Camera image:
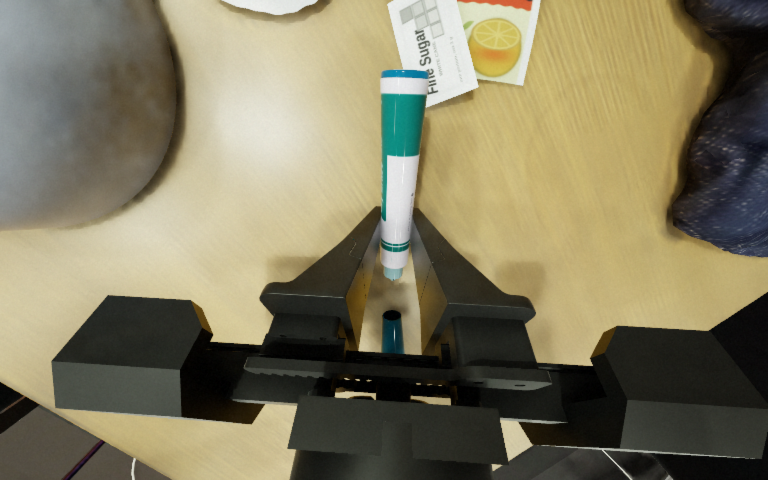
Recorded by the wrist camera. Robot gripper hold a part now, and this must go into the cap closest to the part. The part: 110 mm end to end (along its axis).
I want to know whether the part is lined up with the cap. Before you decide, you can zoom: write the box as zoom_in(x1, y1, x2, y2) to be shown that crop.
zoom_in(330, 200, 470, 340)
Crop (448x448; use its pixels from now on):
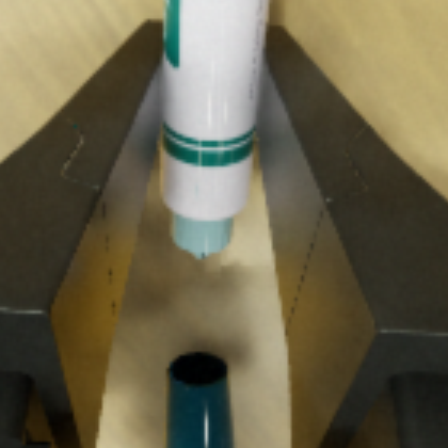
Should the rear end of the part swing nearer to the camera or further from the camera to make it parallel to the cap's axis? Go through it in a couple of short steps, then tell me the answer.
If it were straight, the part would be seen about 64° from end-on
It's seen about 50° from end-on
Its rear end leans 64 - 50 = 14° nearer to the camera, so its leading end points further from the camera
Final answer: Further
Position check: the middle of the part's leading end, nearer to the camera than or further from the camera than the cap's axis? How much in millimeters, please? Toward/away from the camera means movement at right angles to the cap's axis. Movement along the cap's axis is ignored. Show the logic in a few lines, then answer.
Leading end at [200, 256], cap at [197, 368]
Gap along the axis ≈ 30.0 mm
Pushed straight in, it lands at [204, 385]
Its miss has a component of 17.3 px nearer to the camera
Scale that way ≈ 2.74 px/mm
Offset = 17.3 / 2.74 = 6.3 mm
Final answer: Nearer, 6.3 mm
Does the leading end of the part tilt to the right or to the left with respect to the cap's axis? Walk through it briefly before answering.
Leading end at [200, 256]
50 mm back along its center line: [214, 26]
If it were straight, that would be at [192, 7]
The difference has a component of 19.6 px to the right
At about 5.71 px/mm, that's 19.6 / 5.71 = 3.4 mm
Its rear end leans asin(3.4 / 50) = 4° that way, so its leading end points to the left
Final answer: Left
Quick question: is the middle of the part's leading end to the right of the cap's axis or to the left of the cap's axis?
Right
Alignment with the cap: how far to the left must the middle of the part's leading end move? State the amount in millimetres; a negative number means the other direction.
1.4
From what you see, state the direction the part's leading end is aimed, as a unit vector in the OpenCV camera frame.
[-0.03, 0.86, 0.52]
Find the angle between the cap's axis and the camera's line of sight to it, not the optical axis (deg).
56°
